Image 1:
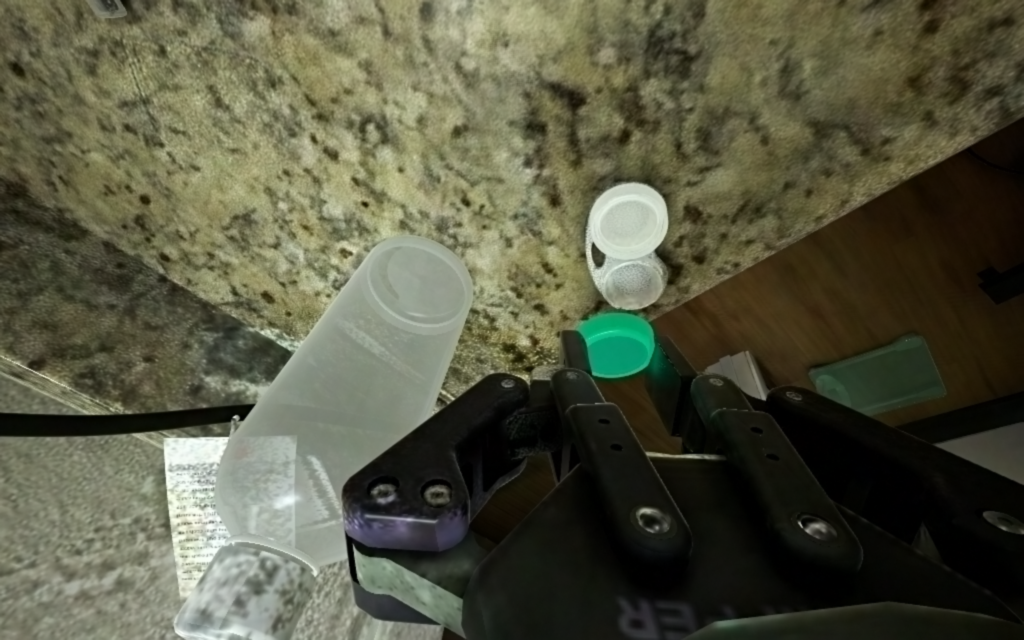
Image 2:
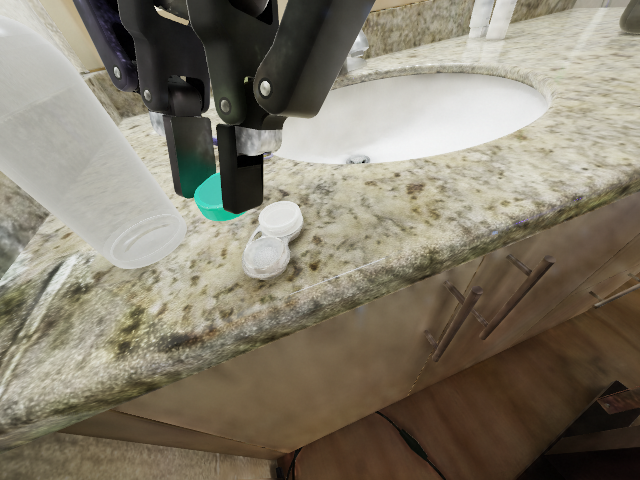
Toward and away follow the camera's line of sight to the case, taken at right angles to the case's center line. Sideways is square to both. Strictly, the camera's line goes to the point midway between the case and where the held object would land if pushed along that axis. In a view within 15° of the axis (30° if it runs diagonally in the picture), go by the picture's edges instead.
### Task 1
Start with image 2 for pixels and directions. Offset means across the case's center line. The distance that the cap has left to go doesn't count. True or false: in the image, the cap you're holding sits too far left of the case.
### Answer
True
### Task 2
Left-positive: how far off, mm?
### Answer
5 mm
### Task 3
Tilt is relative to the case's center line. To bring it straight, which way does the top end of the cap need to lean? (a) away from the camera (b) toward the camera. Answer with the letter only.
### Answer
a
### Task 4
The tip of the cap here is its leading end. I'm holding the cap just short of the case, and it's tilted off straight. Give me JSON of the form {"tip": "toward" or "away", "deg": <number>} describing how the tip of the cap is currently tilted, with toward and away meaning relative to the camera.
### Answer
{"tip": "away", "deg": 8}
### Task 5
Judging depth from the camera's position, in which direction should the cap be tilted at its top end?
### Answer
Away from the camera's position
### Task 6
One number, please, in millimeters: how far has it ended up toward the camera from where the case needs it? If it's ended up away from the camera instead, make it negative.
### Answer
-9 mm
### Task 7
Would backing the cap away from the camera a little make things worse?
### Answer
Yes
